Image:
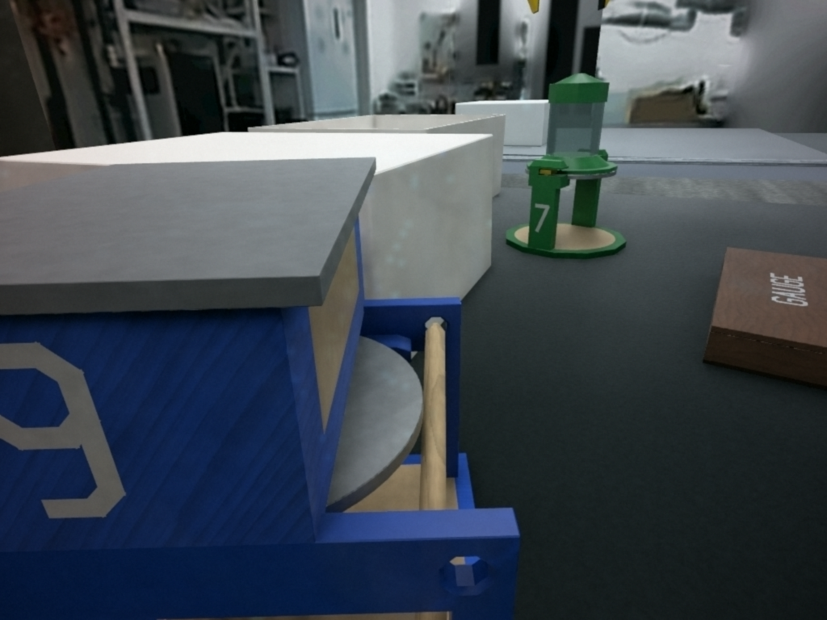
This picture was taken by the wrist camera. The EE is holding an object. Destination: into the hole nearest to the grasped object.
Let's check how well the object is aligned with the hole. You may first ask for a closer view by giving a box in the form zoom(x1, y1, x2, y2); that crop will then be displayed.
zoom(390, 280, 490, 380)
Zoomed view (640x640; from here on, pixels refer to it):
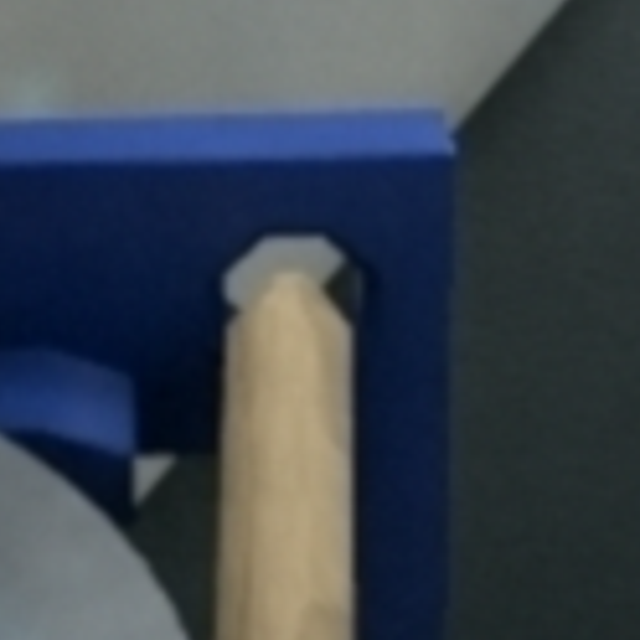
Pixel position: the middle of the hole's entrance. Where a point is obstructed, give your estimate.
[295, 307]
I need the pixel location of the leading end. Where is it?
[289, 288]
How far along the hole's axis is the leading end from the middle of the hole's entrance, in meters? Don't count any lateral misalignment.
0.0026 m
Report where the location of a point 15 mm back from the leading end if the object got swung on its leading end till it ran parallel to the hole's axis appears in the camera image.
[302, 394]
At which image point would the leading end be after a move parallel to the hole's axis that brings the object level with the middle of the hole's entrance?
[287, 271]
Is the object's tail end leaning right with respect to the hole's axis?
No
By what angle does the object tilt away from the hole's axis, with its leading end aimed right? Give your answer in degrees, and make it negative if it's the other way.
+5.0
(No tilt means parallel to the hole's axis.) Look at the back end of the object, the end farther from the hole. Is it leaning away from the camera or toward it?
Away
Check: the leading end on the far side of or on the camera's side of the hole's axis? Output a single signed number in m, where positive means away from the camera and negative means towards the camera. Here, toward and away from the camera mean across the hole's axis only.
-0.0028
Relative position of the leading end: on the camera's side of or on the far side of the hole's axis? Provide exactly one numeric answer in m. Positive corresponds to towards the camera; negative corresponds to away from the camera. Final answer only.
+0.0028
